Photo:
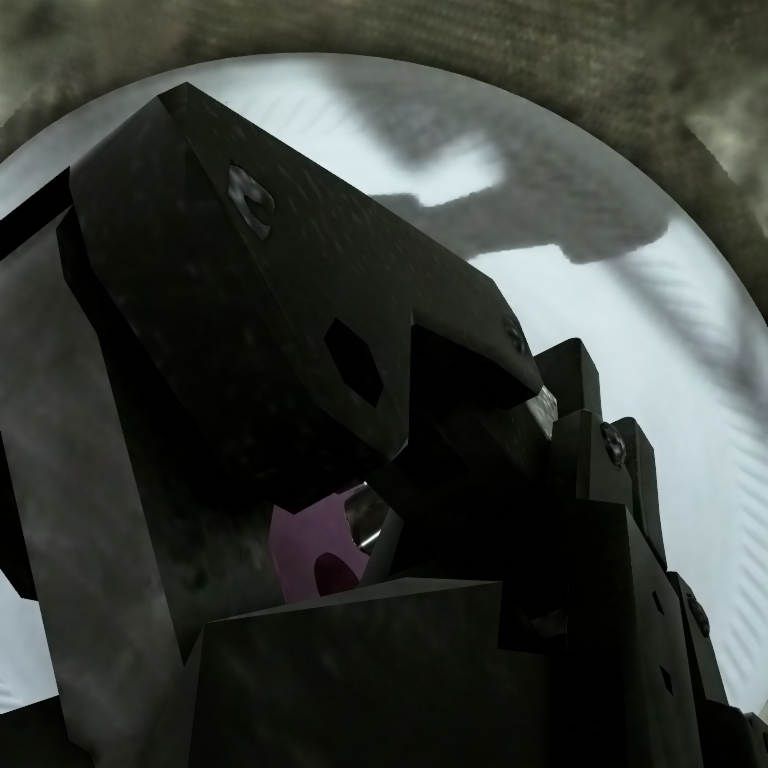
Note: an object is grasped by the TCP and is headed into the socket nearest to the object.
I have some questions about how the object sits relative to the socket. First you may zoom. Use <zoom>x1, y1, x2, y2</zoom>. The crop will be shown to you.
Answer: <zoom>210, 400, 470, 660</zoom>
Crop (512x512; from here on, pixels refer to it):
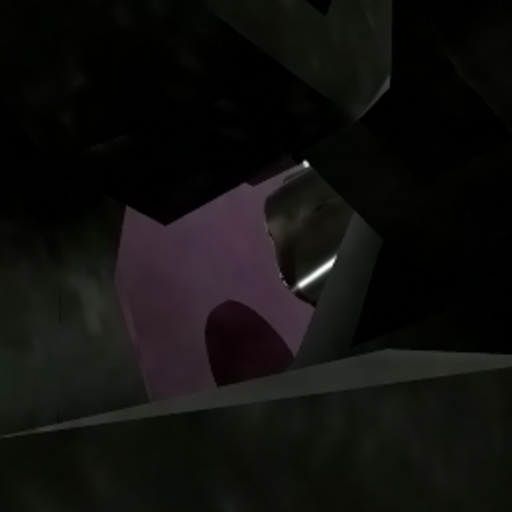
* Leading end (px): (312, 251)

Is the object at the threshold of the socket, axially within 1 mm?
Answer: No

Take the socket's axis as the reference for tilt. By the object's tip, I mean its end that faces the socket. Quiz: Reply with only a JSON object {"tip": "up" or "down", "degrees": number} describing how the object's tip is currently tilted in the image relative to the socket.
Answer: {"tip": "up", "degrees": 5}
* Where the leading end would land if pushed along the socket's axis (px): (222, 306)
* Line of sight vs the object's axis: 61 degrees

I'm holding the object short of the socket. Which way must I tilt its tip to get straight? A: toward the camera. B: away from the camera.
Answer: A

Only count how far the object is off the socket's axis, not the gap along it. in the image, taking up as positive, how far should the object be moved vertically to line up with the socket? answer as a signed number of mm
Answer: -8 mm
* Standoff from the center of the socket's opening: 1.1 cm
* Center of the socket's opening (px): (262, 379)
